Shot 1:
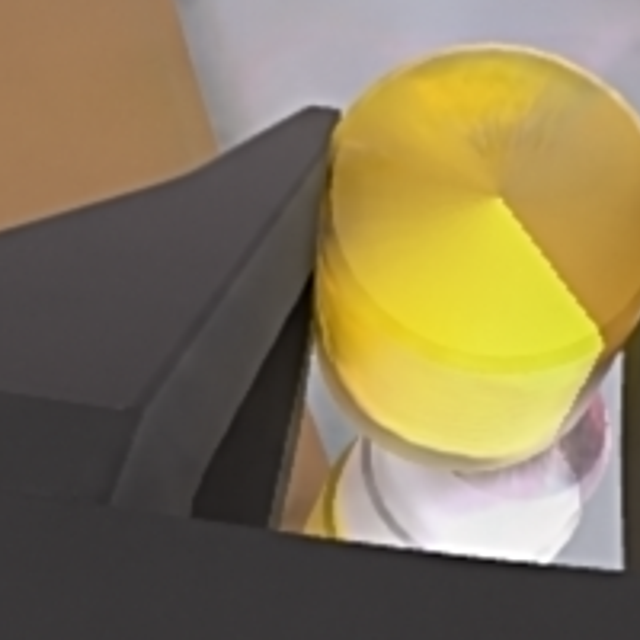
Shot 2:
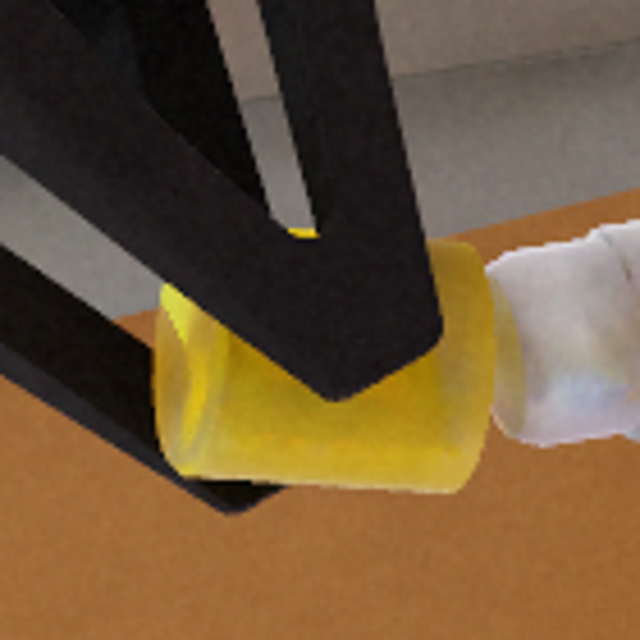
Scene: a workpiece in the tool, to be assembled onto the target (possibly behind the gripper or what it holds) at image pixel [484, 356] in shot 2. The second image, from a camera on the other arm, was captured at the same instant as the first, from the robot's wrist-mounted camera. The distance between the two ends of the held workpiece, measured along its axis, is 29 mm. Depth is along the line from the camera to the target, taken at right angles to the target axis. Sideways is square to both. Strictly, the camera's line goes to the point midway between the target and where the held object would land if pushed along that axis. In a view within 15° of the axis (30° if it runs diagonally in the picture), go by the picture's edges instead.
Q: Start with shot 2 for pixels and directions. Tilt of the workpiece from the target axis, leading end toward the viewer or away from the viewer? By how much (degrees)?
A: away, 4°

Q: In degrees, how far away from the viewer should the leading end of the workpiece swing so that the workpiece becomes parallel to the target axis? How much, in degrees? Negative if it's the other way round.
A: -4

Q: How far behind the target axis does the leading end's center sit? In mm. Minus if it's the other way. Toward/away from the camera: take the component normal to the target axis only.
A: -7.3

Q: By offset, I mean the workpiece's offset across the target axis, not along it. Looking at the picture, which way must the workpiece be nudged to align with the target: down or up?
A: Up
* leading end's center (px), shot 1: (461, 328)
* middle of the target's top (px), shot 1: (516, 400)
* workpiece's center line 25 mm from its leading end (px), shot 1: (492, 218)
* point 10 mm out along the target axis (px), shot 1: (548, 348)
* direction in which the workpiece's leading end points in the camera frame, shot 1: [-0.10, 0.47, 0.88]
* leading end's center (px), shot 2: (455, 367)
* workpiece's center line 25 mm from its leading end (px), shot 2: (221, 350)
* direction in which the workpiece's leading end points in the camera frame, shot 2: [0.97, 0.10, 0.24]
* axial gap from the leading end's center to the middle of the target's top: 5.3 mm
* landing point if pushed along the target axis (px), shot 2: (504, 359)
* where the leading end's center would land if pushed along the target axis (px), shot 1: (447, 356)

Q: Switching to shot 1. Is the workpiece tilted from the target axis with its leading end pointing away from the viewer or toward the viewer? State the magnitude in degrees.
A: away, 13°

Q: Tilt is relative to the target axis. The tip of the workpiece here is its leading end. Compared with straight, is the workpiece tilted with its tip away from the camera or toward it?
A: It's tilted with its tip away from the camera.

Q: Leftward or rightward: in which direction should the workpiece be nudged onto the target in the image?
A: Rightward

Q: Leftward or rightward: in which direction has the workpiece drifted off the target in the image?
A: Leftward
